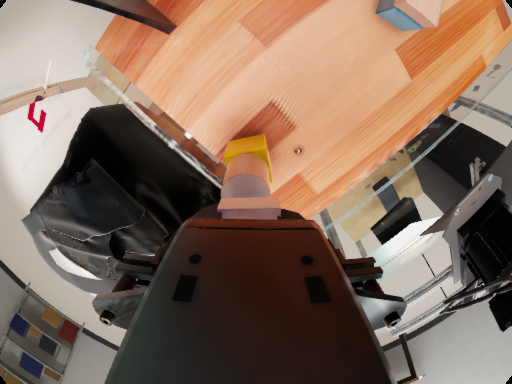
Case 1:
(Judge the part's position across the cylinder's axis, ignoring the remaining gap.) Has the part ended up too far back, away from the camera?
Yes

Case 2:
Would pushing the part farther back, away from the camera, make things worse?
Yes

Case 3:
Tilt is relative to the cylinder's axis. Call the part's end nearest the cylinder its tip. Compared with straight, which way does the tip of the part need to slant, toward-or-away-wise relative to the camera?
Toward the camera

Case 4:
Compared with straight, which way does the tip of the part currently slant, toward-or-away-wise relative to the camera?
Away from the camera

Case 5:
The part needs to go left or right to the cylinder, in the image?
Left

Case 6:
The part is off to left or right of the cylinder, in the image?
Right

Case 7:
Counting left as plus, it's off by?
-4 mm
